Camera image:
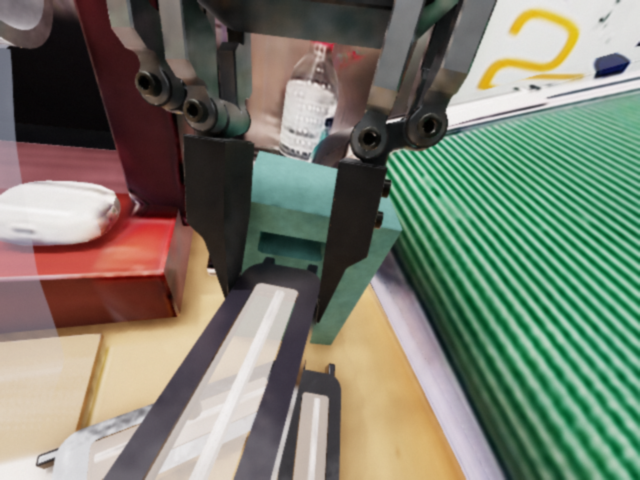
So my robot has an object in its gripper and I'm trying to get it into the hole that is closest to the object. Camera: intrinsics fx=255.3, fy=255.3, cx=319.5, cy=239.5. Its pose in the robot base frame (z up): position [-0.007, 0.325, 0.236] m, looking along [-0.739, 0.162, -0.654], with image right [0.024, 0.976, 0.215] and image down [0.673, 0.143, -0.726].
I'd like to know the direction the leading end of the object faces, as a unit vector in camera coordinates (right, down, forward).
[0.18, -0.53, 0.83]
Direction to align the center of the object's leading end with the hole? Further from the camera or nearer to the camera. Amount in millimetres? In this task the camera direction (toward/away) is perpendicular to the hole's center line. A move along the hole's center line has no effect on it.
0 mm
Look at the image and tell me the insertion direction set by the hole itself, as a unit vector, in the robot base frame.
[-1.00, 0.00, 0.00]
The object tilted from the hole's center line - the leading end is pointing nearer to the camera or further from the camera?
Further
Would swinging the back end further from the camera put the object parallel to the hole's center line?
Yes
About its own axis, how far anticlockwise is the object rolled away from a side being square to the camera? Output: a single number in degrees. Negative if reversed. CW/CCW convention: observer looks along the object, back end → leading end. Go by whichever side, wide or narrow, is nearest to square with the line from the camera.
17
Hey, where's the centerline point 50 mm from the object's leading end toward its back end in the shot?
(245, 372)
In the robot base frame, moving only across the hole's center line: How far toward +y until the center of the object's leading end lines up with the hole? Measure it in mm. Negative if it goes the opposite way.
0
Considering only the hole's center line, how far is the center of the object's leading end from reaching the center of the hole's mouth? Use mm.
13 mm
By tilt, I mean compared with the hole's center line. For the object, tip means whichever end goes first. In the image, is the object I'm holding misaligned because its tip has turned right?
Yes
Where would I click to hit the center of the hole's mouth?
(292, 247)
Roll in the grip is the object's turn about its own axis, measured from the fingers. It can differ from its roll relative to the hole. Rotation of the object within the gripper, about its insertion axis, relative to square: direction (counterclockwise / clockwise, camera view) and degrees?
counterclockwise, 2°
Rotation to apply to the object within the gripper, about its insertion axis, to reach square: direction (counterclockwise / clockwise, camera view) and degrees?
clockwise, 2°
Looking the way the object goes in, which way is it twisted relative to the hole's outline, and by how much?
Counterclockwise, 11°
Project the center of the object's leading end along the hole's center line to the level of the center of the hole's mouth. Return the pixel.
(293, 247)
